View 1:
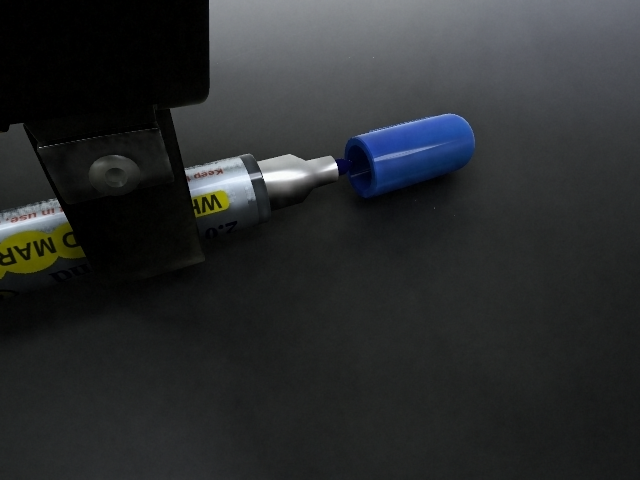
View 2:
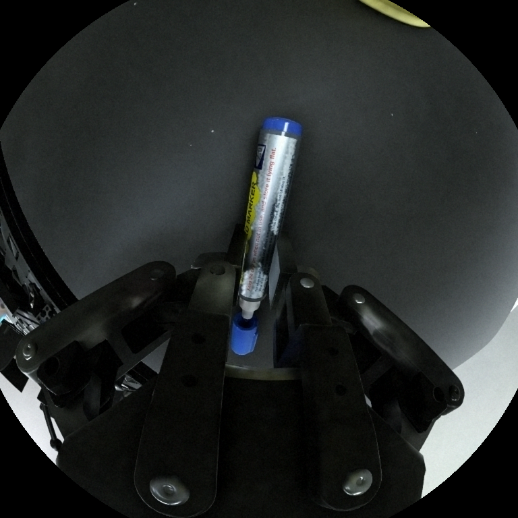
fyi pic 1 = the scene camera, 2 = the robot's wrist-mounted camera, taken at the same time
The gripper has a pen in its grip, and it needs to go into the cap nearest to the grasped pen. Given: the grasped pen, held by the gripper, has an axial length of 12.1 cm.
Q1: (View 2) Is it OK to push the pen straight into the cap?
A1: Yes. It's lined up and straight, so push it straight in.
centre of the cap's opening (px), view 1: x=359, y=168
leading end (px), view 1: x=352, y=163
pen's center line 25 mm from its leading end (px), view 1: x=267, y=185
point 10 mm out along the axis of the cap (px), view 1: x=327, y=177
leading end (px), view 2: x=246, y=320
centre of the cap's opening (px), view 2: x=245, y=320
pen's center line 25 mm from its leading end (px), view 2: x=250, y=294
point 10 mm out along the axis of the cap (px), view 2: x=247, y=311
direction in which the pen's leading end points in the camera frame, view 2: [-0.16, 0.83, 0.53]
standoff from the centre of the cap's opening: 2 mm
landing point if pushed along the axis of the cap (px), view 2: x=245, y=322
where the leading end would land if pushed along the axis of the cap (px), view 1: x=358, y=161
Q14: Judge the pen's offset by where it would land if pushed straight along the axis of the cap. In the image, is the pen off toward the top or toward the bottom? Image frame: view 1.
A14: Top
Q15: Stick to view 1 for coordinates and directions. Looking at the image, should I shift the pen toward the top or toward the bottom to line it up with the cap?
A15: Shift it toward the bottom of the image.
